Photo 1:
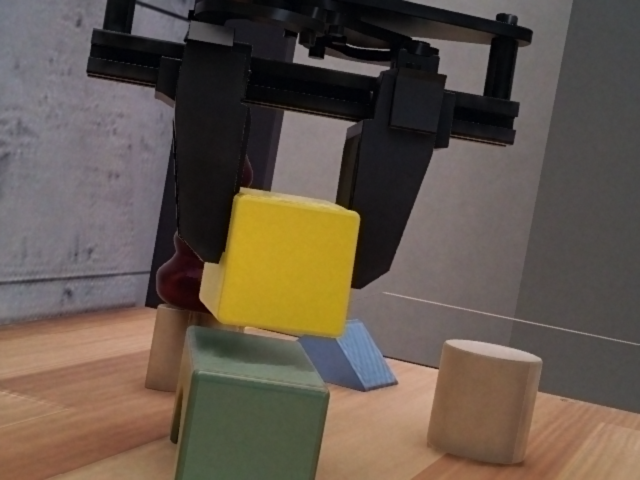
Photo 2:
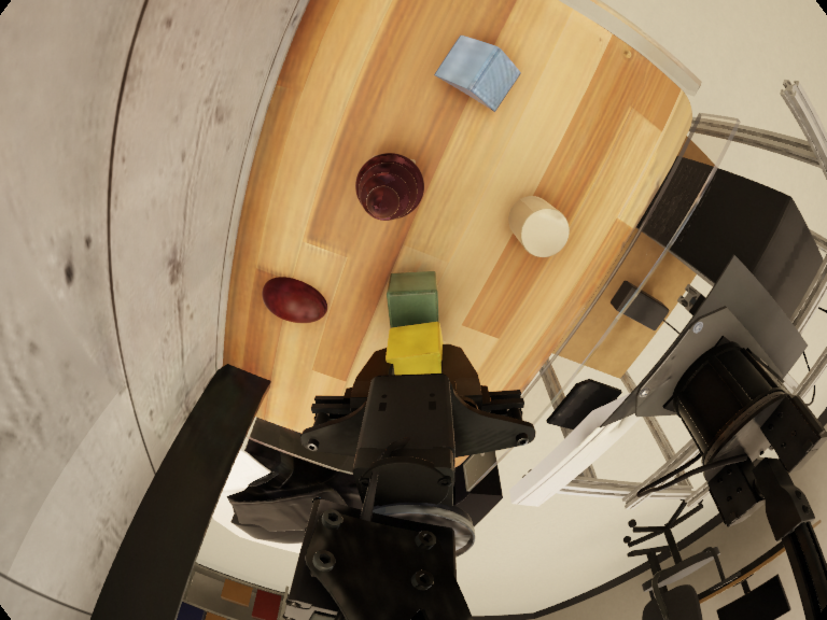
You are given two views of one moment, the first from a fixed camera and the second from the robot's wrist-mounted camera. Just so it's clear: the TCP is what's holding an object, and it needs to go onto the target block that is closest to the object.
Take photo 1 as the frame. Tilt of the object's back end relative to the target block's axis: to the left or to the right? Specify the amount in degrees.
left, 0.3 deg
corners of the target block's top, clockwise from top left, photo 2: [385, 293], [437, 291], [440, 372], [395, 374]
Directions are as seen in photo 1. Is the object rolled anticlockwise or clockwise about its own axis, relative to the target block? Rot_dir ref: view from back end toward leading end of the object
anticlockwise
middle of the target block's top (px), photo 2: [415, 336]
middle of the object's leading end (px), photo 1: [268, 320]
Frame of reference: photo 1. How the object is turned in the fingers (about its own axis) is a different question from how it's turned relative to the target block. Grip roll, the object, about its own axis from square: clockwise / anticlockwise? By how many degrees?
anticlockwise, 6.9 deg
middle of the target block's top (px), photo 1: [253, 353]
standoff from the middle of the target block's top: 8.3 mm
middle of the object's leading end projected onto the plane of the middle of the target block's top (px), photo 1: [262, 354]
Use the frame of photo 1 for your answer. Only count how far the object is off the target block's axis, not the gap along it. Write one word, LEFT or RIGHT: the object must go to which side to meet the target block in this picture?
LEFT
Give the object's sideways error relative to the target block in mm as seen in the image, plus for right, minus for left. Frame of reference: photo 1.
+2.2 mm
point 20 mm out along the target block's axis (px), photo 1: [267, 269]
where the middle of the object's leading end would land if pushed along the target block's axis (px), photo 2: [418, 336]
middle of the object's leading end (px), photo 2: [418, 344]
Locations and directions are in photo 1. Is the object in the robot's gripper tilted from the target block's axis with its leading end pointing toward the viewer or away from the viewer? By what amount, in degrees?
away, 0.6 deg
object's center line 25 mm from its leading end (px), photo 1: [285, 214]
